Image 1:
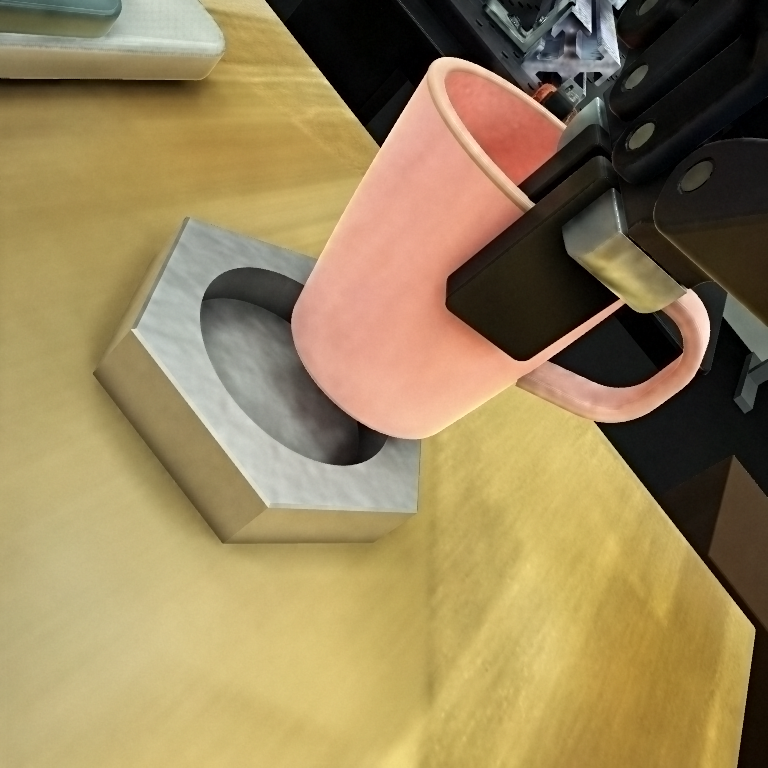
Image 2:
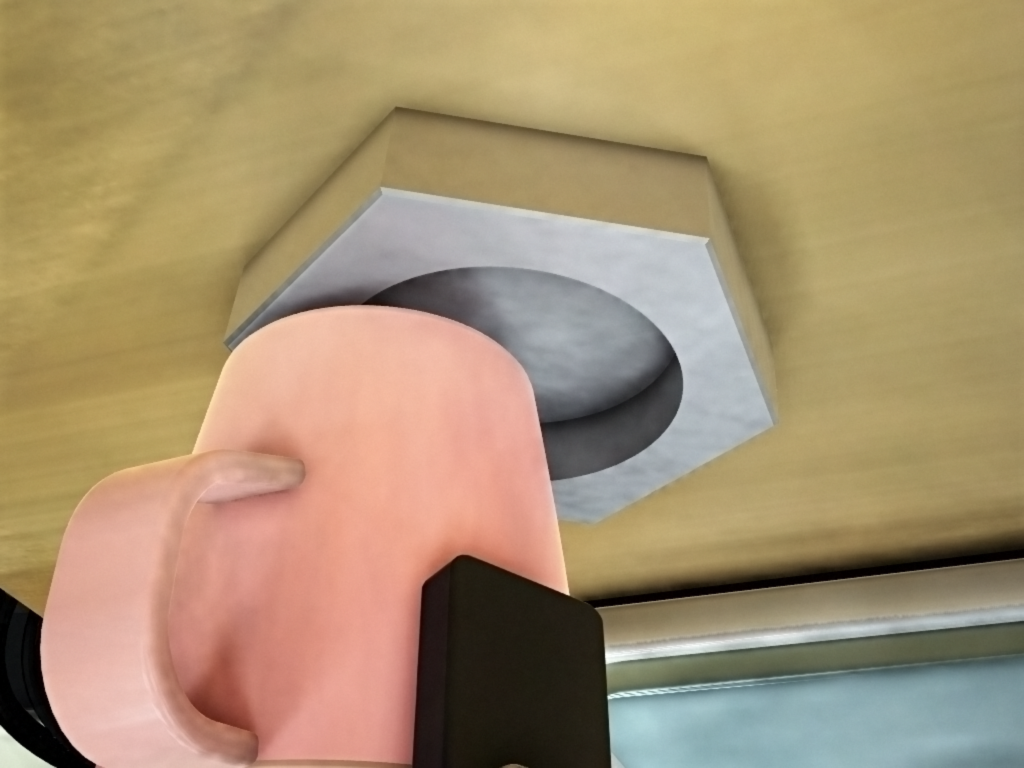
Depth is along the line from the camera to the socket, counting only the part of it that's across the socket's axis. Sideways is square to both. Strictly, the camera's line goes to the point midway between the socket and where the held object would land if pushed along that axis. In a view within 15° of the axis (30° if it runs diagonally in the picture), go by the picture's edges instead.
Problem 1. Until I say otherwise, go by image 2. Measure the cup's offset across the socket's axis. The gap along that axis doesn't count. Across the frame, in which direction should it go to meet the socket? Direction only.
right
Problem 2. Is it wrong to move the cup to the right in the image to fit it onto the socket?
No
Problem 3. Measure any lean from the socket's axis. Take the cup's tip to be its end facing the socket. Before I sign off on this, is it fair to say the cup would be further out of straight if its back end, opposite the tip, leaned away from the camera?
Yes
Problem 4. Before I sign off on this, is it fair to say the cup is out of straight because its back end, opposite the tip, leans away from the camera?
Yes
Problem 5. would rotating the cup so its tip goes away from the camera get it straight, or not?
yes
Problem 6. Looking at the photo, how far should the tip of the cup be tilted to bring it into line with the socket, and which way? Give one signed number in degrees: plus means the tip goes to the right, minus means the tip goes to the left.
4°
